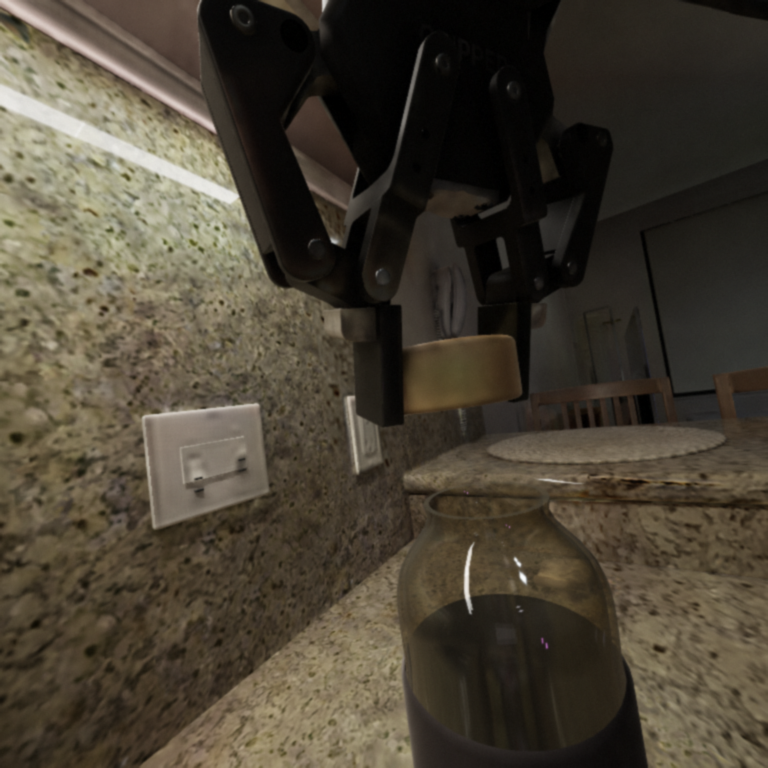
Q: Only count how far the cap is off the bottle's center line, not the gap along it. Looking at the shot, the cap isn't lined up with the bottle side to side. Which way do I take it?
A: Right

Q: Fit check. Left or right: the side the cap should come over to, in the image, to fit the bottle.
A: Right

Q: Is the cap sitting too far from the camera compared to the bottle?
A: Yes
